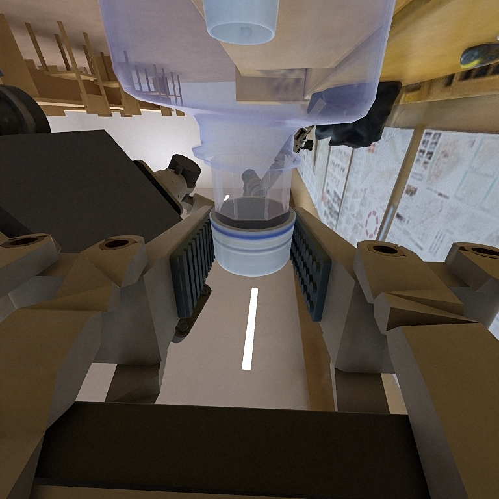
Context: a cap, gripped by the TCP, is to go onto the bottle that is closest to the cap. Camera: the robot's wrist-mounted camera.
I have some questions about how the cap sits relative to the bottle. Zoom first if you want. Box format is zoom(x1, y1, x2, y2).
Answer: zoom(160, 150, 300, 290)
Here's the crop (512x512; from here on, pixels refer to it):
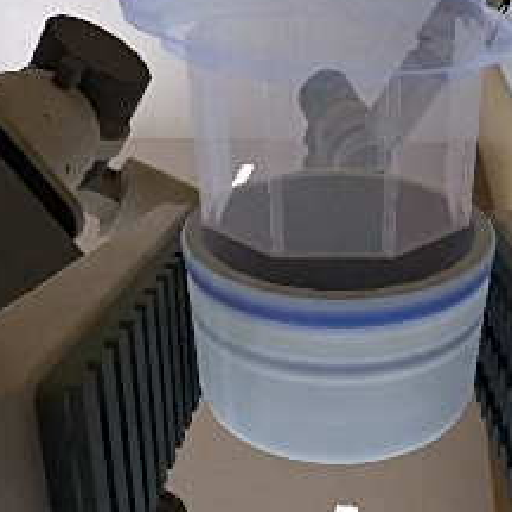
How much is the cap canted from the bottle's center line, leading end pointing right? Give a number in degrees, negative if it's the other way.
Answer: +1
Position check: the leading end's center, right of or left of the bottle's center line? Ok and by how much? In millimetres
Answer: 0.0 mm
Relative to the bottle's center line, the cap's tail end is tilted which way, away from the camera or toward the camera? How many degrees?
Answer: away, 2°
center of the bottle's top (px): (338, 206)
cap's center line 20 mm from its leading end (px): (336, 375)
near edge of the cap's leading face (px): (338, 302)
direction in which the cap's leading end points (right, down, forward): [0.00, -0.83, -0.56]
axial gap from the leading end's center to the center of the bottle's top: 2.6 mm
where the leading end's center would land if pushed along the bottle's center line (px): (338, 200)
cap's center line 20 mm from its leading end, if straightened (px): (339, 379)
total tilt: 3°
